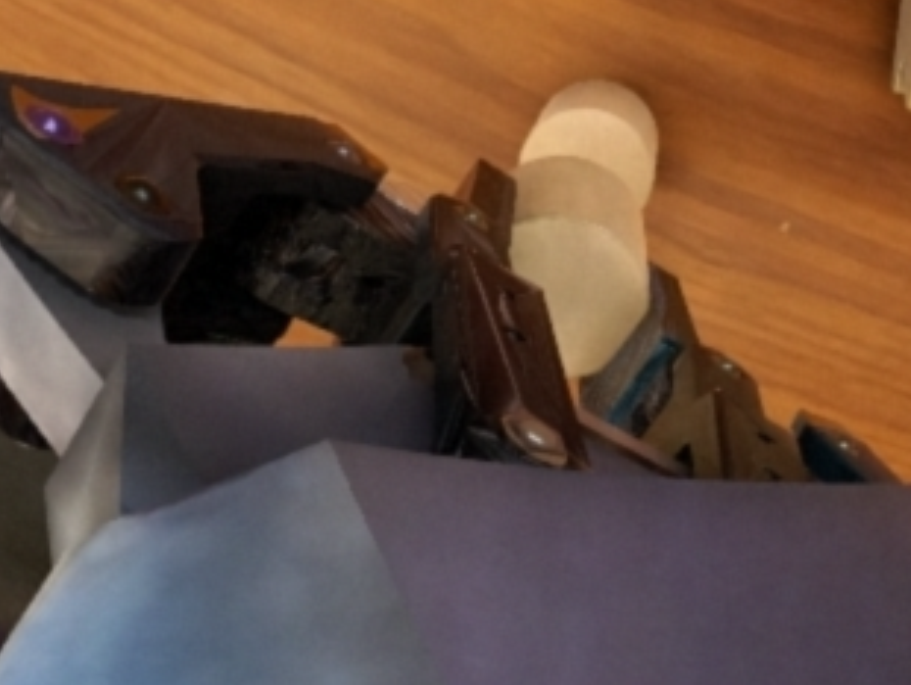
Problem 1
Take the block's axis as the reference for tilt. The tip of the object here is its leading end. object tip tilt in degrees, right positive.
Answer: -6

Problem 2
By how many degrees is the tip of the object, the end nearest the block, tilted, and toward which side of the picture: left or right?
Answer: 6° to the left

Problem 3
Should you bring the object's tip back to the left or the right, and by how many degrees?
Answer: The right, 6°
